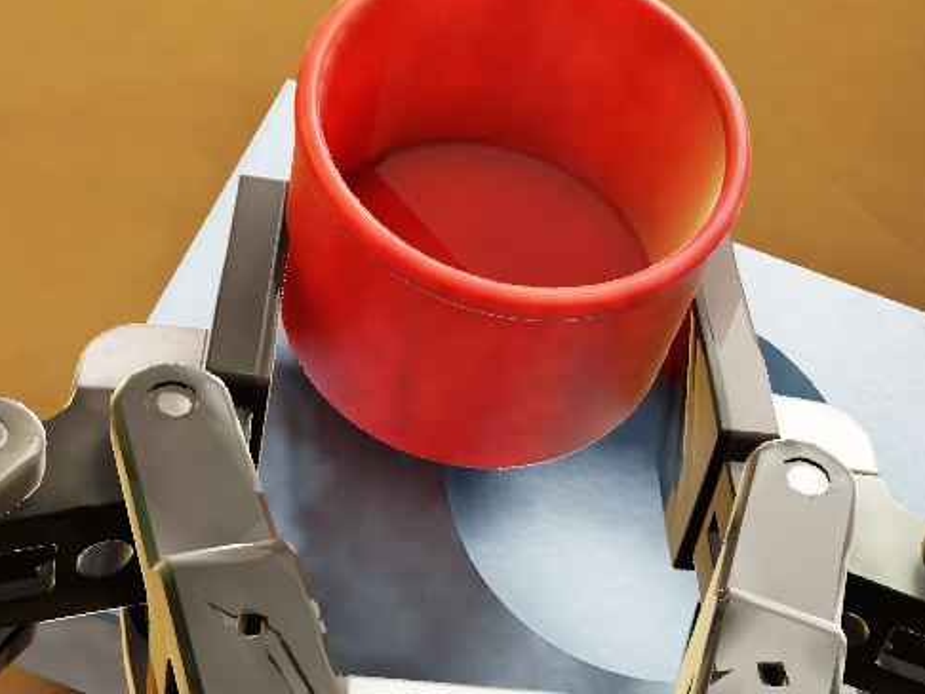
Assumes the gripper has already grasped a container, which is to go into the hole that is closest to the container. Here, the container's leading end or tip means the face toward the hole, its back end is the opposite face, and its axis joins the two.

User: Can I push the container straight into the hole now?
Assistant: Not yet. Move the container 29 mm right and 7 mm to the near side. Then slide it straight in.
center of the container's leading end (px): (475, 292)
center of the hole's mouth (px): (655, 472)
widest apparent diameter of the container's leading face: 394 px
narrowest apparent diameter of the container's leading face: 327 px
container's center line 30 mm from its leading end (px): (518, 146)
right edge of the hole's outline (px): (857, 550)
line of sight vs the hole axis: 31°
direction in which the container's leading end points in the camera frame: [-0.19, 0.61, 0.77]
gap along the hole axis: 14 mm
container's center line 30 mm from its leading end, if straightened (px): (515, 146)
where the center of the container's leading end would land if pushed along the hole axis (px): (460, 348)
